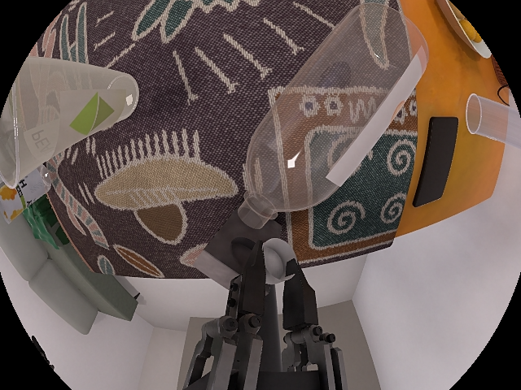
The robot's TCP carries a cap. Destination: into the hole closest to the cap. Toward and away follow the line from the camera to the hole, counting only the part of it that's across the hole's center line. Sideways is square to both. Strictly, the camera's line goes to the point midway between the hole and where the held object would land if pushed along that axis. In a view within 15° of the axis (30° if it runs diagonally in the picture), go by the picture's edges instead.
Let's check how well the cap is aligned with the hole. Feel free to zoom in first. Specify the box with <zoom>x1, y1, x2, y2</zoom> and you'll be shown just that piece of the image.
<zoom>180, 220, 310, 350</zoom>
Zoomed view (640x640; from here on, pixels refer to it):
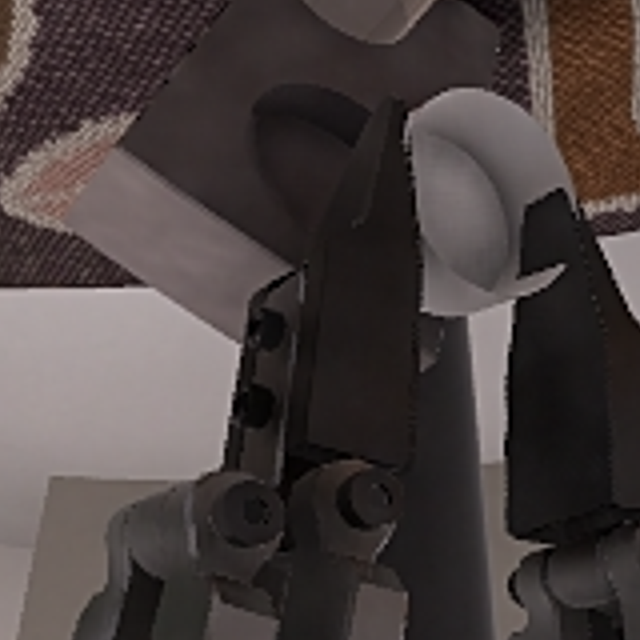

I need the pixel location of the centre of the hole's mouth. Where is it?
x=342, y=165

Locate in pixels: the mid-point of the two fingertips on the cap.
x=470, y=139

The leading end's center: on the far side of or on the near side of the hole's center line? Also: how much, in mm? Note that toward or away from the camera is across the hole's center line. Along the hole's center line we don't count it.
2 mm to the near side

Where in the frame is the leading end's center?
x=433, y=219

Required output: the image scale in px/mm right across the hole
6.1

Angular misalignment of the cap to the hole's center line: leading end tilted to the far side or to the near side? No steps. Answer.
Far side

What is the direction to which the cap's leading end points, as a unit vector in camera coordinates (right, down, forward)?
[-0.56, 0.55, 0.63]

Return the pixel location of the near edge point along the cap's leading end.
x=371, y=278

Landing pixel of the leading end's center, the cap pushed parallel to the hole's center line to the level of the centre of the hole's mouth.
x=408, y=242

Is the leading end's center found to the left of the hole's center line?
No

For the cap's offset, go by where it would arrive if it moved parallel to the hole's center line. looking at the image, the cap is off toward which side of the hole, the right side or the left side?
the right side

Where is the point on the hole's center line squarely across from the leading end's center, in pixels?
x=365, y=140

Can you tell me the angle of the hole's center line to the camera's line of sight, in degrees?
52.1
